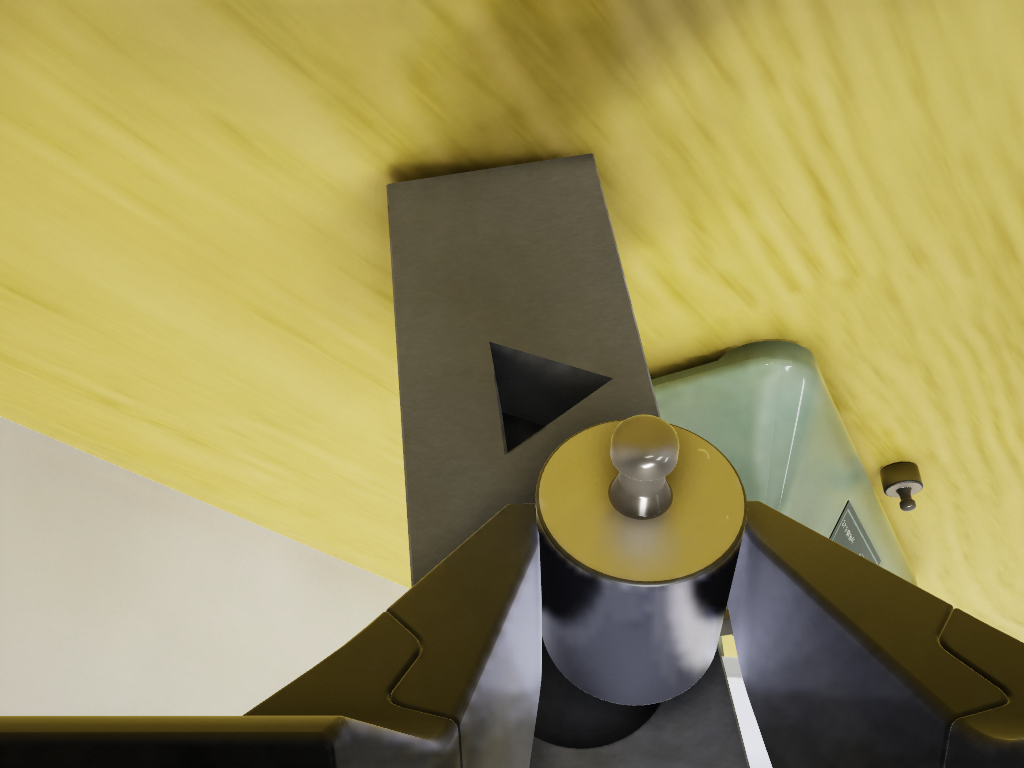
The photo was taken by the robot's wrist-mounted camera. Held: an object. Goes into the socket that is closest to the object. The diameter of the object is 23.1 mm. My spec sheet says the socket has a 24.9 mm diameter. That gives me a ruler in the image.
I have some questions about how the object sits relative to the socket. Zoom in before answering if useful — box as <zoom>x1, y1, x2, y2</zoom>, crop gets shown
<zoom>290, 198, 860, 768</zoom>
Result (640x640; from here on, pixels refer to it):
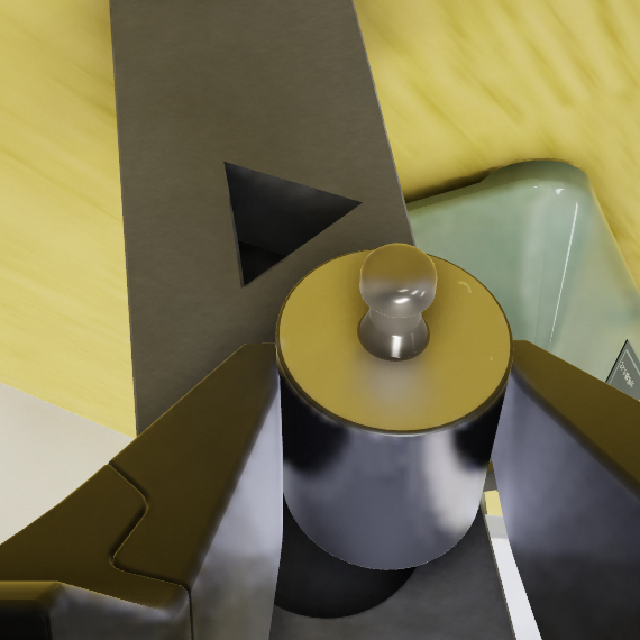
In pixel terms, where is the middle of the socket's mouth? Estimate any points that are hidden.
[323, 506]
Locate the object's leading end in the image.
[380, 476]
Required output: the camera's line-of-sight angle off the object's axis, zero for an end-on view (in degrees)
31°
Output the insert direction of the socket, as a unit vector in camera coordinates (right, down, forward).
[0.08, 0.55, 0.83]
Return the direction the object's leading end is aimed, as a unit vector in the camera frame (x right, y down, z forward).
[0.04, 0.71, 0.70]
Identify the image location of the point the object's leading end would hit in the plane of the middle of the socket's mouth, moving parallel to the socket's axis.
[379, 482]
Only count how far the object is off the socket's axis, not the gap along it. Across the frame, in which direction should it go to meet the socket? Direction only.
left
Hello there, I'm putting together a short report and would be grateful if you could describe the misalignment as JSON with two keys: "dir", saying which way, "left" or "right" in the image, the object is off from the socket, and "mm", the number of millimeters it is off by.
{"dir": "right", "mm": 7}
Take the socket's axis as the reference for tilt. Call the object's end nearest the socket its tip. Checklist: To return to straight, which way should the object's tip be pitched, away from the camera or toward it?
The tip should be pitched 12° away from the camera.
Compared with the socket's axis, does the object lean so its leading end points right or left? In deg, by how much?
left, 1°
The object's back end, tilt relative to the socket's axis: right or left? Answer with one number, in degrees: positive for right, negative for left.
+1
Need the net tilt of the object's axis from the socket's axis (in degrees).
12°
